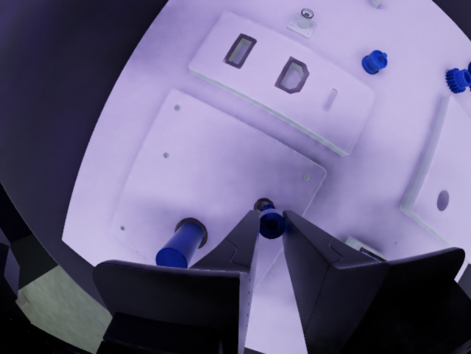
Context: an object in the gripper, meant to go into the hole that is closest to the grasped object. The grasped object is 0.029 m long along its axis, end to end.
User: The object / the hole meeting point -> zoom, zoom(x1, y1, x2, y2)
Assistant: zoom(210, 160, 310, 260)
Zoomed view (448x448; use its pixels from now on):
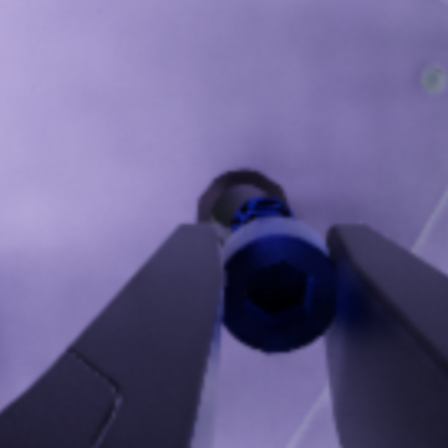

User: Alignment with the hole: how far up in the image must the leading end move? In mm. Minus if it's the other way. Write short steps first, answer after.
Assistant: Leading end at (263, 226), hole at (243, 216)
Gap along the axis ≈ 8.1 mm
Pushed straight in, it lands at (258, 211)
Its miss has a component of 4.4 px up in the image
Scale that way ≈ 7.16 px/mm
Offset = 4.4 / 7.16 = 0.6 mm
Final answer: -0.6

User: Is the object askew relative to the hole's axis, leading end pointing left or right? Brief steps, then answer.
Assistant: Leading end at (263, 226)
20 mm back along its center line: (270, 272)
If it were straight, that would be at (280, 271)
The difference has a component of 10.0 px left
At about 9.12 px/mm, that's 10.0 / 9.12 = 1.1 mm
Its rear end leans asin(1.1 / 20) = 3° that way, so its leading end points right
Final answer: Right
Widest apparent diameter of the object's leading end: 64 px
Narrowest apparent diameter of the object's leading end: 62 px
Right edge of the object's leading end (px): (296, 226)
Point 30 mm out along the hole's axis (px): (264, 282)
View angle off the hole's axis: 14°
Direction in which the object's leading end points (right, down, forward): [0.10, -0.10, 0.99]
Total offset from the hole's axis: 2.1 mm
